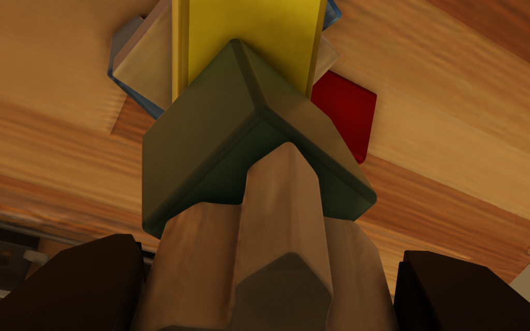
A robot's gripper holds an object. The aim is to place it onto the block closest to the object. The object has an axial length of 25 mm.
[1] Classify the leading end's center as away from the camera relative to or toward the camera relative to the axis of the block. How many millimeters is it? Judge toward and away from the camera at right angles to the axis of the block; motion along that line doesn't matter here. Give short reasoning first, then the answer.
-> Leading end at (272, 237), block at (265, 216)
Gap along the axis ≈ 5.3 mm
Pushed straight on, it lands at (265, 215)
Its miss has a component of 1.1 px toward the camera
Scale that way ≈ 4.53 px/mm
Offset = 1.1 / 4.53 = 0.2 mm
Answer: toward, 0.2 mm

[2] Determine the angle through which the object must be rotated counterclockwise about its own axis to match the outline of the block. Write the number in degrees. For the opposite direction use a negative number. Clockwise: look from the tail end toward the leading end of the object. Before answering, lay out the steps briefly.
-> Across its leading end, its midline runs from (212, 273) to (338, 197)
Matched to the block, that would run from (219, 280) to (330, 189)
So it's rolled about 9° clockwise
Answer: 9

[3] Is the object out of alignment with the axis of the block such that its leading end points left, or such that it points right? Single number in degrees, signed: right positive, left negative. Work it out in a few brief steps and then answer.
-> Leading end at (272, 237)
10 mm back along its center line: (271, 279)
If it were straight, that would be at (286, 284)
The difference has a component of 13.0 px left
At about 7.12 px/mm, that's 13.0 / 7.12 = 1.8 mm
Its tail end leans asin(1.8 / 10) = 10° that way, so its leading end points right
Answer: 10

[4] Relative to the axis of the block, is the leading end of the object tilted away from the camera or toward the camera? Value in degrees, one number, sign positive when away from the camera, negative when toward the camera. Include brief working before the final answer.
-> If it were straight, the object would be seen about 44° from end-on
It's seen about 36° from end-on
Its tail end leans 44 - 36 = 8° toward the camera, so its leading end points away from the camera
Answer: 8
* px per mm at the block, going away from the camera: 4.5
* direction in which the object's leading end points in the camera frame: [0.03, -0.47, 0.88]
